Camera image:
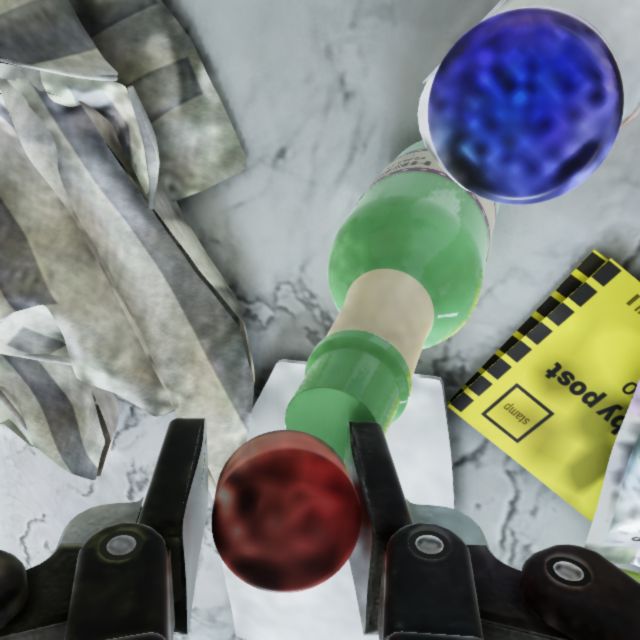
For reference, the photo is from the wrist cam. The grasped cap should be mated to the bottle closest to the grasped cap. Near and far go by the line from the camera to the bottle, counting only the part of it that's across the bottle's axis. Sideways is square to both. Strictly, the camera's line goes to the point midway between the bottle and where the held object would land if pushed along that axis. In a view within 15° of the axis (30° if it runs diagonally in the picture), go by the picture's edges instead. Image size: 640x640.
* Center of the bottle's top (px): (331, 430)
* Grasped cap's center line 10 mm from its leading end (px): (287, 518)
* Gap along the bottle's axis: 25 mm
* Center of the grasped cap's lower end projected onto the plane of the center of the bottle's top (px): (329, 418)

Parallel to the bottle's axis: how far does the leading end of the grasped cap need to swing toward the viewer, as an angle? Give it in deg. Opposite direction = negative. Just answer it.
30

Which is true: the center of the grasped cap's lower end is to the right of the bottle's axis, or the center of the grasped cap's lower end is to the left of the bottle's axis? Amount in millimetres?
Left, 2 mm

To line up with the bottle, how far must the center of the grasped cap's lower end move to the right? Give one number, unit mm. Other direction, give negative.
2

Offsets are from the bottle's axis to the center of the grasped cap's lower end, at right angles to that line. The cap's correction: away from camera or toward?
Away from the camera.

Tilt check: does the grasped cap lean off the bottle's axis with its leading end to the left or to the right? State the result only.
Left

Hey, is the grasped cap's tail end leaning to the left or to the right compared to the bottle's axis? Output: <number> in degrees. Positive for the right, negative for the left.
14
